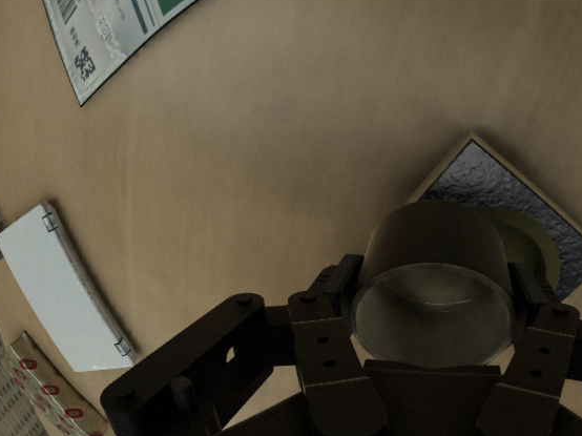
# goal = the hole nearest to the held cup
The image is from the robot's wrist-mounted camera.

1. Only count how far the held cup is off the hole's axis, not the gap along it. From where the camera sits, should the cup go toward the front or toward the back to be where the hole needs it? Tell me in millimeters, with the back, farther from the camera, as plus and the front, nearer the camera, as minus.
+22.8 mm
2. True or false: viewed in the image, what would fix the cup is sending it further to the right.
True
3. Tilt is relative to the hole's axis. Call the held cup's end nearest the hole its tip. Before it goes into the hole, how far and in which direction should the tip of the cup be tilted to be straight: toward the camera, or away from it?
9.0° away from the camera
